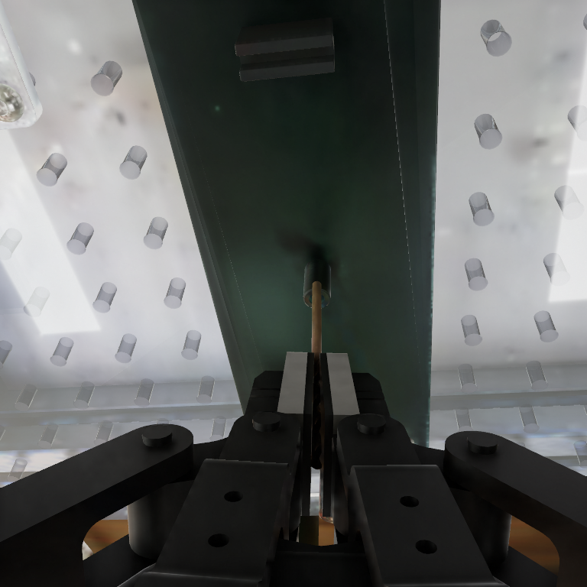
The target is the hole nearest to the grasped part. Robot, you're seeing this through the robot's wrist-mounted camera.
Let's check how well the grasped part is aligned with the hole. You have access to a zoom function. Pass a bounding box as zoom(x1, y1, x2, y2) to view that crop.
zoom(240, 220, 400, 380)
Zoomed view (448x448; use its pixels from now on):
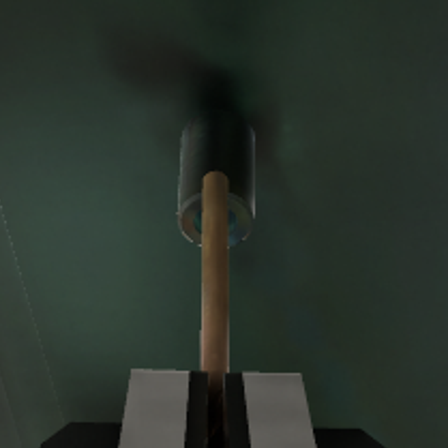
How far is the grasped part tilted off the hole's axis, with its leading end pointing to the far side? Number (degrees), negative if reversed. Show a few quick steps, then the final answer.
If it were straight, the grasped part would be seen about 39° from end-on
It's seen about 40° from end-on
Its back end leans 40 - 39 = 1° to the far side, so its leading end points to the near side
=> -1
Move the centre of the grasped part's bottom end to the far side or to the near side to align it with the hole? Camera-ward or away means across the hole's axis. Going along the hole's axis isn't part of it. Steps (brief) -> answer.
Leading end at [215, 179], hole at [215, 222]
Gap along the axis ≈ 2.9 mm
Pushed straight in, it lands at [216, 161]
Its miss has a component of 61.2 px to the near side
Scale that way ≈ 7.52 px/mm
Offset = 61.2 / 7.52 = 8.1 mm
=> far side
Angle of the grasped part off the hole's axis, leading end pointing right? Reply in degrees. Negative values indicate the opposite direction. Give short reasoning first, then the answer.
Leading end at [215, 179]
30 mm back along its center line: [214, 400]
If it were straight, that would be at [208, 399]
The difference has a component of 6.6 px right
At about 11.58 px/mm, that's 6.6 / 11.58 = 0.6 mm
Its back end leans asin(0.6 / 30) = 1° that way, so its leading end points left
=> -1
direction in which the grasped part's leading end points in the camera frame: [0.03, -0.65, 0.76]
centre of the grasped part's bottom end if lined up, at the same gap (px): [215, 240]
